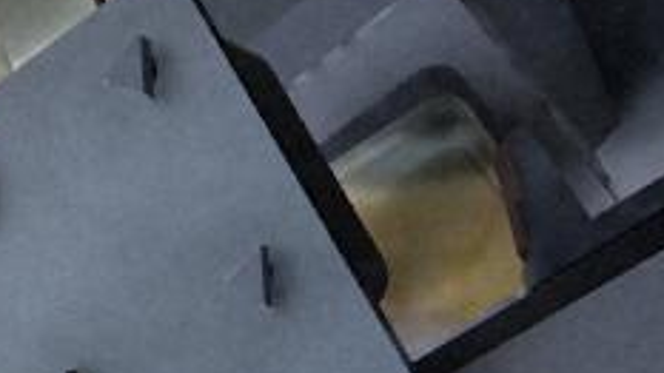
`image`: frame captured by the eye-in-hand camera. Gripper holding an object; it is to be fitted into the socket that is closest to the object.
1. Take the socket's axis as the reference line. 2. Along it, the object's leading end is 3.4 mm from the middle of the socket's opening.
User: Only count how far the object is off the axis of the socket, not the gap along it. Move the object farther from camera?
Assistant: No
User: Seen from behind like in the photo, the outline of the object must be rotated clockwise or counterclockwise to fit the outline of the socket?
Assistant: counterclockwise
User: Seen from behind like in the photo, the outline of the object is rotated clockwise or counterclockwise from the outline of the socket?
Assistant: clockwise
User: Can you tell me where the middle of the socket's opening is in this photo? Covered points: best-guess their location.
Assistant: (417, 189)
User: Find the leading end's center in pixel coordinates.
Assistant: (419, 212)
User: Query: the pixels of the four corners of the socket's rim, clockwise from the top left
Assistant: (270, 181), (442, 51), (560, 196), (396, 308)
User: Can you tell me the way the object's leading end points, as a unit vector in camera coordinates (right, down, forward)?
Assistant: [-0.06, -0.51, 0.86]
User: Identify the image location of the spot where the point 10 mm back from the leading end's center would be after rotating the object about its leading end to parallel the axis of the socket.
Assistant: (429, 245)
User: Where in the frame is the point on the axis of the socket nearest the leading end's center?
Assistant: (421, 199)
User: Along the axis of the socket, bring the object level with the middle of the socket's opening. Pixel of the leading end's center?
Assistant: (416, 201)
